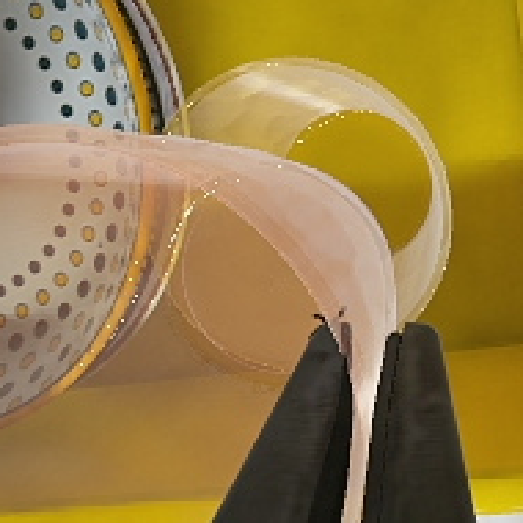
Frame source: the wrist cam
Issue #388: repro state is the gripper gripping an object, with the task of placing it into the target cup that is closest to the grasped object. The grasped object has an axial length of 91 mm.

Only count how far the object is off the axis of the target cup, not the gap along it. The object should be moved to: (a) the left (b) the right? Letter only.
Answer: b
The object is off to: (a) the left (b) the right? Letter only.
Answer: a
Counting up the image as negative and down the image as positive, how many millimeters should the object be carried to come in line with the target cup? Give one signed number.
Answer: -15 mm
